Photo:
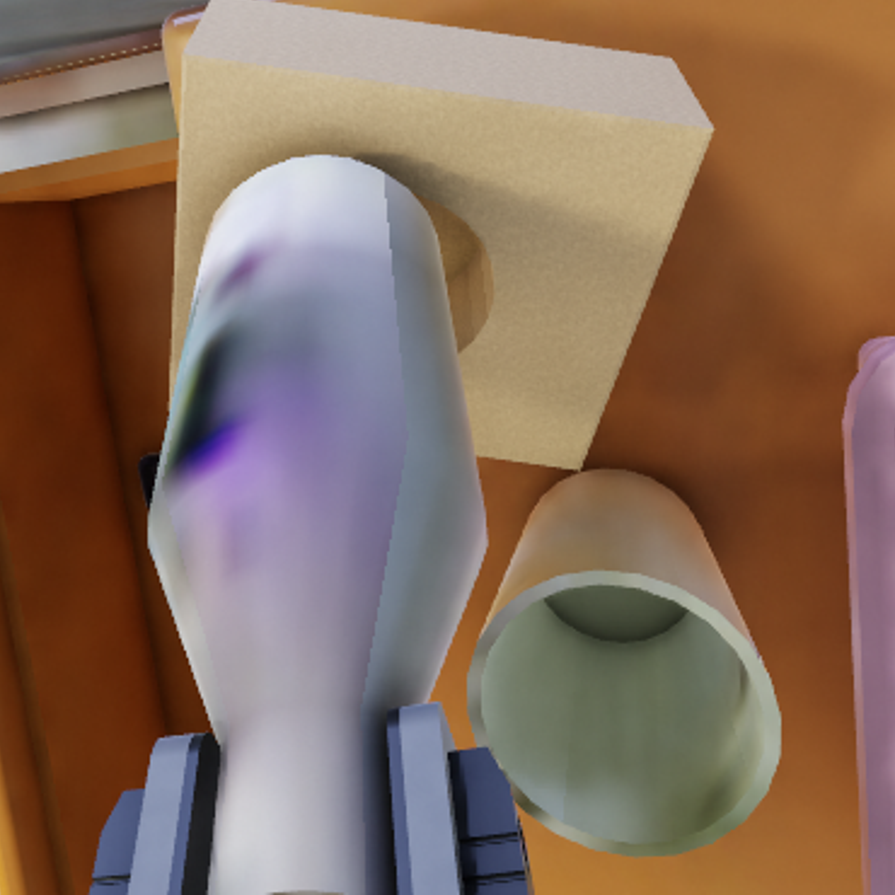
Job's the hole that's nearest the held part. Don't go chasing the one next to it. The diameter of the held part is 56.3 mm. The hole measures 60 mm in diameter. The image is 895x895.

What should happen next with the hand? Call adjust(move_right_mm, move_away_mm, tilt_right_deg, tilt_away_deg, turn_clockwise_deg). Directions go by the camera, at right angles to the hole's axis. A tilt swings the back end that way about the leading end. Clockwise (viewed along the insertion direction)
adjust(14.9, 15.3, -4, 0, 0)
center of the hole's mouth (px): (376,290)
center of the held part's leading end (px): (321,246)
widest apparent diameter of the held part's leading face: 210 px
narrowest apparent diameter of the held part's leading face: 176 px
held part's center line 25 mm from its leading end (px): (321,306)
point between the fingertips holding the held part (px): (313,804)
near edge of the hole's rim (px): (388,188)
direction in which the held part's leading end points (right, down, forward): [0.02, -0.57, 0.82]
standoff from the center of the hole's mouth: 5.2 mm
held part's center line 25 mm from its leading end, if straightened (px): (313,306)
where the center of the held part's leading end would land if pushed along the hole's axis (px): (323,235)
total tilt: 4°
